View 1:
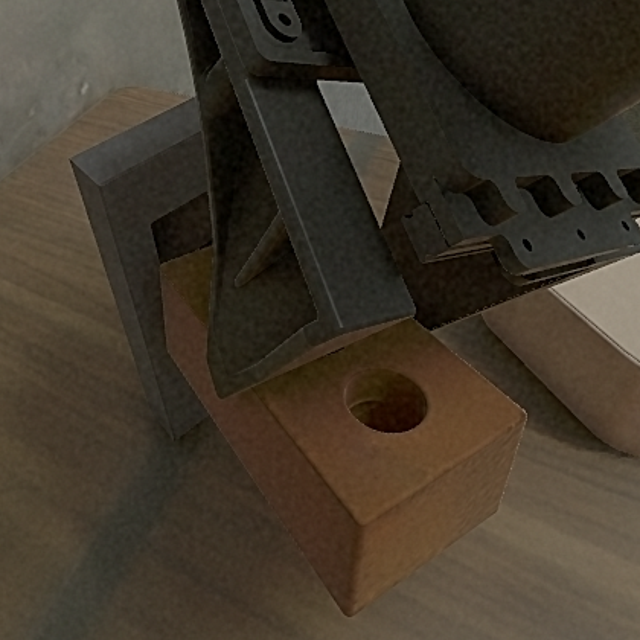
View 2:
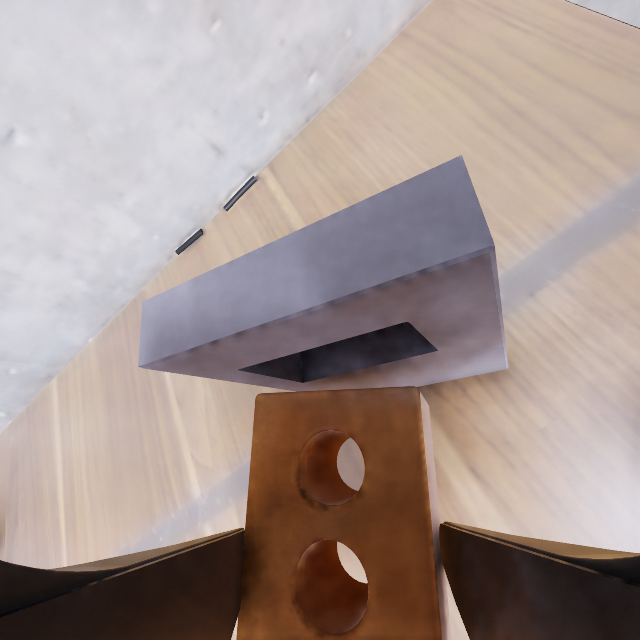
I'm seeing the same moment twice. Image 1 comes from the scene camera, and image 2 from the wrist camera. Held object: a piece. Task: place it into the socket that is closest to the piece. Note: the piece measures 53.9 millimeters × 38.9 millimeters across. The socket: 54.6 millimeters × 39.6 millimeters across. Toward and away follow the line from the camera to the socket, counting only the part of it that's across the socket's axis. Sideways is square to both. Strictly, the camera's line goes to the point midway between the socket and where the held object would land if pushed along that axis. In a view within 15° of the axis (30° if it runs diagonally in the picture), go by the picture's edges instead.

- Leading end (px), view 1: [228, 281]
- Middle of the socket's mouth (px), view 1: [222, 227]
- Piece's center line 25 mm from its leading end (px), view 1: [266, 323]
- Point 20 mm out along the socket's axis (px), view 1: [257, 255]
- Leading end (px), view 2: [347, 397]
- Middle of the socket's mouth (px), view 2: [342, 359]
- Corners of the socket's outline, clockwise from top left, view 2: [236, 369], [407, 321], [438, 350], [303, 382]
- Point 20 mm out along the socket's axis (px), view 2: [352, 423]
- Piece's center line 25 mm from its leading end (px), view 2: [348, 473]
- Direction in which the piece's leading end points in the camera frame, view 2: [0.01, -0.94, 0.35]
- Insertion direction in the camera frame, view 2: [-0.13, -0.93, 0.36]
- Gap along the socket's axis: 10.0 mm
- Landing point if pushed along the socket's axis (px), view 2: [343, 370]
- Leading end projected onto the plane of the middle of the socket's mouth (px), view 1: [212, 267]
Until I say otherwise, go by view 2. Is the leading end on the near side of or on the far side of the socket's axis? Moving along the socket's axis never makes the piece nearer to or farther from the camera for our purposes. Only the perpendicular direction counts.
Far side
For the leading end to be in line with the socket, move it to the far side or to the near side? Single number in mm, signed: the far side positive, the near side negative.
-17.1
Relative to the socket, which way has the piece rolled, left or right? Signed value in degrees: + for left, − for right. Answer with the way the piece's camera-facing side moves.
-8.4
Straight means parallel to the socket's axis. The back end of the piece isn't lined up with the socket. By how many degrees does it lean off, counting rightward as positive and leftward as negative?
-8.1°
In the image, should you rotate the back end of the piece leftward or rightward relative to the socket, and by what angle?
Rightward, 8.1°
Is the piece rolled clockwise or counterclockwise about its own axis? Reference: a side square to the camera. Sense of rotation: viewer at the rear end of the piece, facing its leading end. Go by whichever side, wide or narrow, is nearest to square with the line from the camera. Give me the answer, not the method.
Counterclockwise
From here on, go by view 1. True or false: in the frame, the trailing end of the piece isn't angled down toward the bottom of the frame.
False
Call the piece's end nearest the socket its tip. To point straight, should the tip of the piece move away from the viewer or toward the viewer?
toward
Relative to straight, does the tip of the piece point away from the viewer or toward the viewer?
away
